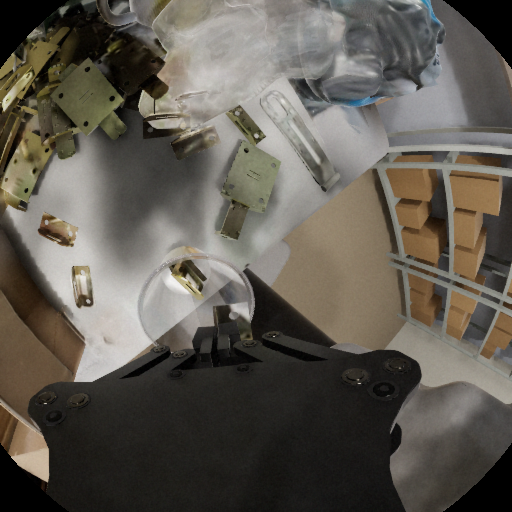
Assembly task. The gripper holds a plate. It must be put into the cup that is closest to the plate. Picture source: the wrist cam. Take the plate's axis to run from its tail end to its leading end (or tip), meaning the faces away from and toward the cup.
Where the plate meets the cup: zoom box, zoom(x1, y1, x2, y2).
zoom(120, 170, 360, 410)
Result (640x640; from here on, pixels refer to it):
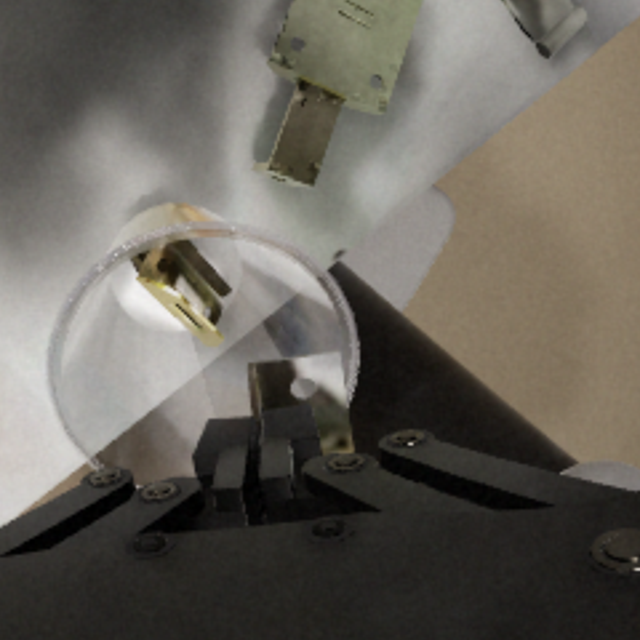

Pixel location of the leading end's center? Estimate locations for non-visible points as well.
(310, 452)

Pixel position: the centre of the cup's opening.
(208, 380)

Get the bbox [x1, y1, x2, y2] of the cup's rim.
[58, 235, 349, 496]

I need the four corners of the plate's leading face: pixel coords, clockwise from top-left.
(248, 362), (339, 349), (365, 527), (285, 540)

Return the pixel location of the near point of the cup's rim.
(151, 244)

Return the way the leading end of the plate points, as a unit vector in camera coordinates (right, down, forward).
[-0.15, -0.12, 0.98]

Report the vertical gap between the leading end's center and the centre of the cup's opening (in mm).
25

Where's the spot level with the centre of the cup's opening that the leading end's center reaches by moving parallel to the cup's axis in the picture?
(275, 388)

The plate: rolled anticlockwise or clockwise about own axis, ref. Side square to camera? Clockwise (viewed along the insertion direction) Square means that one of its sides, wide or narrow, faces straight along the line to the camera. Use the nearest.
anticlockwise

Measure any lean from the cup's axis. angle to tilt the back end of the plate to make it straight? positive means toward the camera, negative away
-12.8°

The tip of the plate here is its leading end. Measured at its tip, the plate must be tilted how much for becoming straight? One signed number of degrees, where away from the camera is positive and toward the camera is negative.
-12.8°

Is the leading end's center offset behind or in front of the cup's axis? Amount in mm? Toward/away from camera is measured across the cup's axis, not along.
9 mm behind

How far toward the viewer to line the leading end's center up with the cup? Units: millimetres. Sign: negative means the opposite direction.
+9

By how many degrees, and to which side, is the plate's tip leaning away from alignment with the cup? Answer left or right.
10.9 degrees, right

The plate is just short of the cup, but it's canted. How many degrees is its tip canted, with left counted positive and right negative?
-10.9°

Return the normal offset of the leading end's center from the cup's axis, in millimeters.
16
